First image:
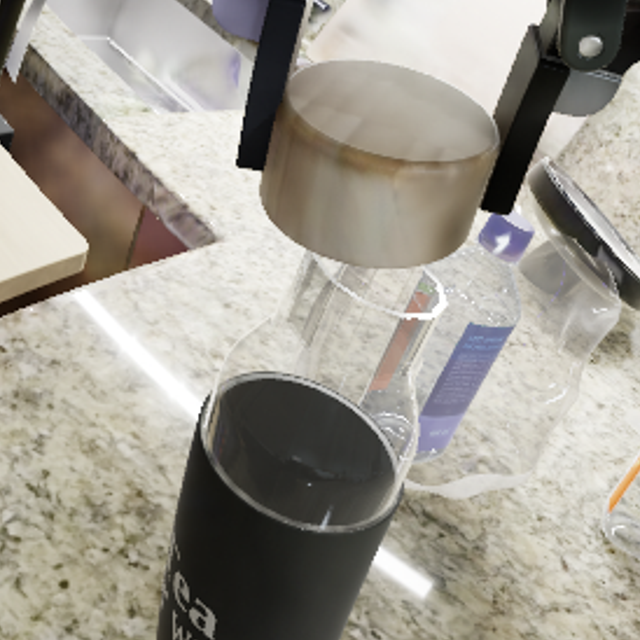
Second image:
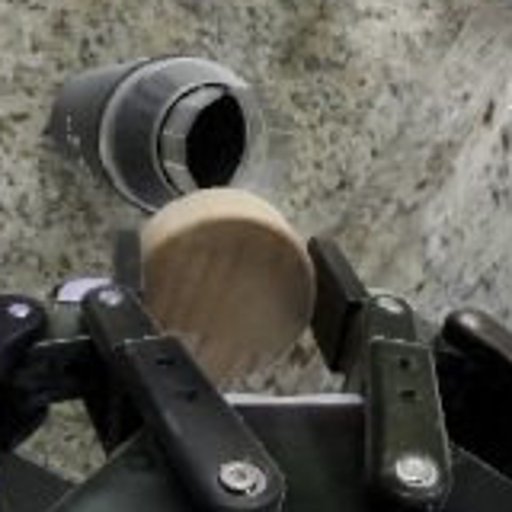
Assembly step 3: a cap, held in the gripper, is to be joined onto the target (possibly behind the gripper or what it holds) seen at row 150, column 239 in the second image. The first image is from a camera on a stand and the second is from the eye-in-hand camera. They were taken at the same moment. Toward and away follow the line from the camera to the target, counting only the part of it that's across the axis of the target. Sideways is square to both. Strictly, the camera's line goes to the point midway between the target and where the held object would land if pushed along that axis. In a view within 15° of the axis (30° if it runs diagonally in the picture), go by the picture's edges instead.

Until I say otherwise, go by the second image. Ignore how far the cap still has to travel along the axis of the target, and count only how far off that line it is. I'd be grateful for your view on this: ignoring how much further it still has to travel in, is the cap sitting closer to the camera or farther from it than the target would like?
closer
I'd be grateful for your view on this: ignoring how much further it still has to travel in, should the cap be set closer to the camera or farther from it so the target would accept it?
farther
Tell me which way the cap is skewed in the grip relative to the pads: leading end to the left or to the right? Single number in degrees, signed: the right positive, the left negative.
0
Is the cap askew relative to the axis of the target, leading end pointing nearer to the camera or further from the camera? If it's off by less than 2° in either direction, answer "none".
Further
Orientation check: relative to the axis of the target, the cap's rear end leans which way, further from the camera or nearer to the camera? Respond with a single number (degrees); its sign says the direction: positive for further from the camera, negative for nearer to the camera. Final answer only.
-10
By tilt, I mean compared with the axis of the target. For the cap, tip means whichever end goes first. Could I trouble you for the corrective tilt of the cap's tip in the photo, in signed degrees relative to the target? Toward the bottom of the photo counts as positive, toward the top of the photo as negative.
+12°
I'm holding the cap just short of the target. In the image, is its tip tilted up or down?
Up
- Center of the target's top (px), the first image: [379, 270]
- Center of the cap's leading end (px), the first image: [366, 202]
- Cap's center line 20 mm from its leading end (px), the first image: [389, 119]
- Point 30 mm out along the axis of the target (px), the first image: [429, 176]
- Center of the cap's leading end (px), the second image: [215, 268]
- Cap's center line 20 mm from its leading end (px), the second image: [225, 298]
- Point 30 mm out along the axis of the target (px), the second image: [281, 160]
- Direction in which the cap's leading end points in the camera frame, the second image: [0.01, -0.39, 0.92]
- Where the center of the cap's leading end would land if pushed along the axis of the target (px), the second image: [183, 244]
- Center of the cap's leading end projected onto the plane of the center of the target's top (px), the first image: [316, 311]
